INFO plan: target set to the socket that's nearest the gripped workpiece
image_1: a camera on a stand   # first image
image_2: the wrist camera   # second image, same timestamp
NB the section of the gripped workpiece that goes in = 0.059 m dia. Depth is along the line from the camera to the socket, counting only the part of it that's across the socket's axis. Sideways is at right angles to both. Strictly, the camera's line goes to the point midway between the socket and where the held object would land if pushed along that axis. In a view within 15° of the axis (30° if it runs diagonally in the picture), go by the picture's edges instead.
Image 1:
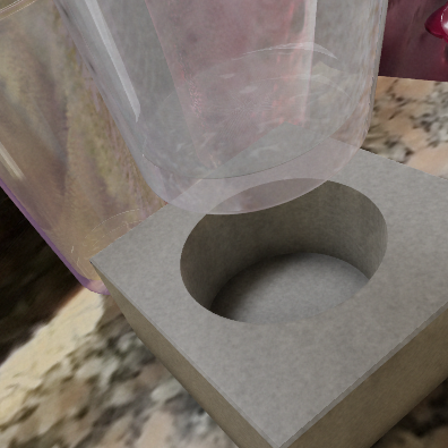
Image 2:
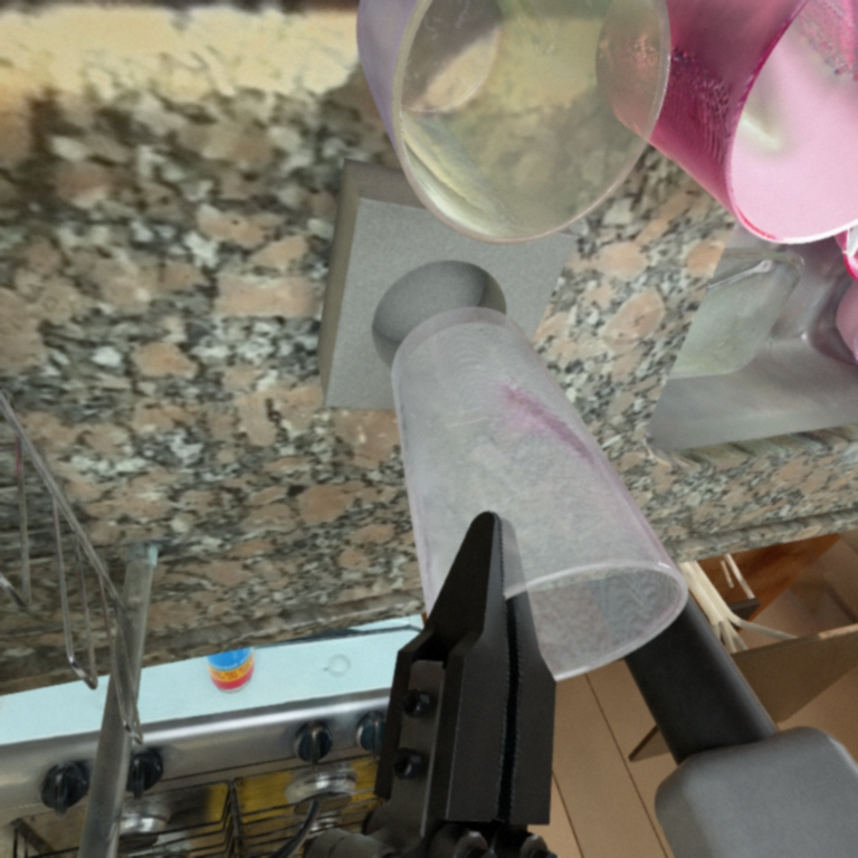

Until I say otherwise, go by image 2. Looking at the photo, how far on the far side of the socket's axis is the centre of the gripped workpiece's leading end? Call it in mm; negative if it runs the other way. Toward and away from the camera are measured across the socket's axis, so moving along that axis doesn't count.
-2.6

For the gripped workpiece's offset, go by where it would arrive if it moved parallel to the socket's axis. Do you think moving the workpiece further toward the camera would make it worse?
Yes

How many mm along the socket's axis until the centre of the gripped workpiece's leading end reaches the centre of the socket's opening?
32.6 mm

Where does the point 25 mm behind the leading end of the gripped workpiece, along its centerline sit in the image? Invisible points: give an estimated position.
(475, 406)

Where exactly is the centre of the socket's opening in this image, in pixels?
(440, 325)

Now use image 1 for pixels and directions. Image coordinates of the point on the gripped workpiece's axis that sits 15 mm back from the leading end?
(239, 75)

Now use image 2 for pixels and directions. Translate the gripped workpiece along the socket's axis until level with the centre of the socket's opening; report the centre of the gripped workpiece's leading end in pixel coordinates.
(439, 321)

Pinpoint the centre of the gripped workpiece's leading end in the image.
(459, 364)

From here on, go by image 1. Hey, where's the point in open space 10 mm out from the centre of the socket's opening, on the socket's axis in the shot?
(272, 215)

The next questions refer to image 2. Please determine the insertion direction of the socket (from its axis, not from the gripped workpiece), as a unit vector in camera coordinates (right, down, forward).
[-0.23, -0.66, 0.71]

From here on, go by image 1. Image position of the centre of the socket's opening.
(277, 242)

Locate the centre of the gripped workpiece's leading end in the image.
(250, 139)

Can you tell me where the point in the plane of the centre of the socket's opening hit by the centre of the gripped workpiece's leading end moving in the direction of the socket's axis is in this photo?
(268, 242)

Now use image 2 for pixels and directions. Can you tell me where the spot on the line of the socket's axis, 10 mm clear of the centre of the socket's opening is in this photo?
(446, 338)

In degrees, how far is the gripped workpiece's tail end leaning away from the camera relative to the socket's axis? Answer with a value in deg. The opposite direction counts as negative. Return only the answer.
1
